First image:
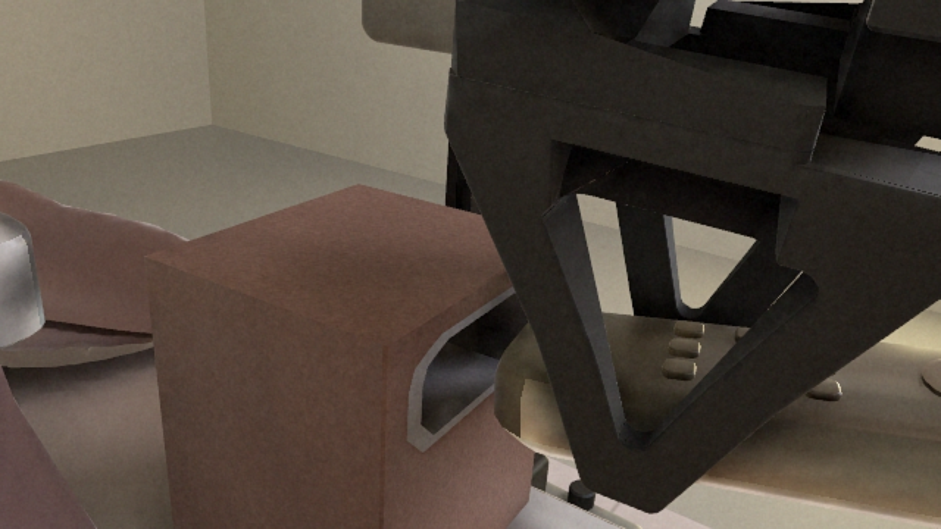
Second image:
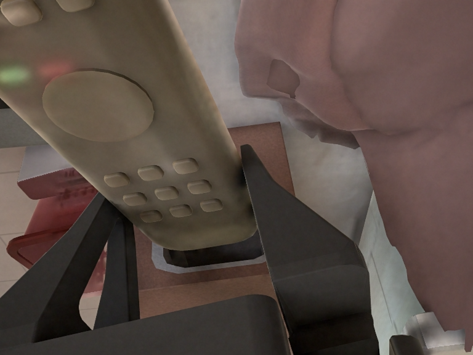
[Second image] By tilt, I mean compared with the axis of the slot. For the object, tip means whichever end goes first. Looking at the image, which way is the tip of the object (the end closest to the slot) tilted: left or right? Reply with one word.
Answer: right
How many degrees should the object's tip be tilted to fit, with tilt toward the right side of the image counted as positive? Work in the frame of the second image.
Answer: -12°
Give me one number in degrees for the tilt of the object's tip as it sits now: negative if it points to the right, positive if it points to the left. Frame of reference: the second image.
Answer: -12°
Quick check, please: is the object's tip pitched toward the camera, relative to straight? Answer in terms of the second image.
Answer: No
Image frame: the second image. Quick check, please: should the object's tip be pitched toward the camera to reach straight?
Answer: Yes
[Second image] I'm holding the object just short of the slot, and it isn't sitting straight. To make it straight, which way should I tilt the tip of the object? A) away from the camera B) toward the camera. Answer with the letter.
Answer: B
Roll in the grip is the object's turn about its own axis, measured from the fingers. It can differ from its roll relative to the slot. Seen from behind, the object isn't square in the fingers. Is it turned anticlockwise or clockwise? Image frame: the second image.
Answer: clockwise
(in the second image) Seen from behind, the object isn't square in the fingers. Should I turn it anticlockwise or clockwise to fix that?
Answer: anticlockwise
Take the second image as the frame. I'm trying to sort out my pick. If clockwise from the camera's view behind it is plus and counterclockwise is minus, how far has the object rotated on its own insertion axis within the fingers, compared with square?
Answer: 7°
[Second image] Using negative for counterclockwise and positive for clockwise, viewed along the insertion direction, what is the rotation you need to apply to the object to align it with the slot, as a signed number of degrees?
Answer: -4°
